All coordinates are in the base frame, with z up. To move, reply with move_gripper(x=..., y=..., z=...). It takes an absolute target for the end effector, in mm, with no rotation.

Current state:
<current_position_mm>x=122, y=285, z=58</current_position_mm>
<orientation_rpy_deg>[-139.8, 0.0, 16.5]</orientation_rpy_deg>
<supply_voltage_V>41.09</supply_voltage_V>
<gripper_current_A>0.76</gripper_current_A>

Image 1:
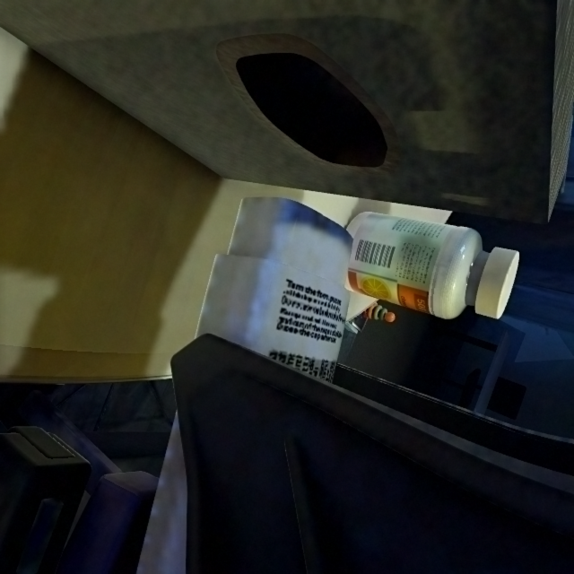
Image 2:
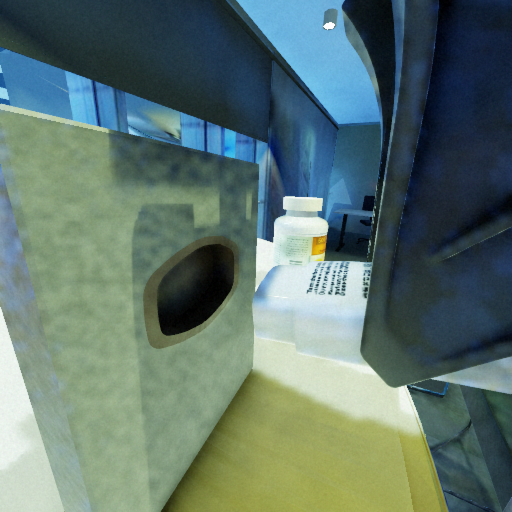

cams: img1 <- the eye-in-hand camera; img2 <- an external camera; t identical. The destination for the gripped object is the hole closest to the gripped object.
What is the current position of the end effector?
x=122, y=285, z=58
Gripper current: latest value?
0.76 A
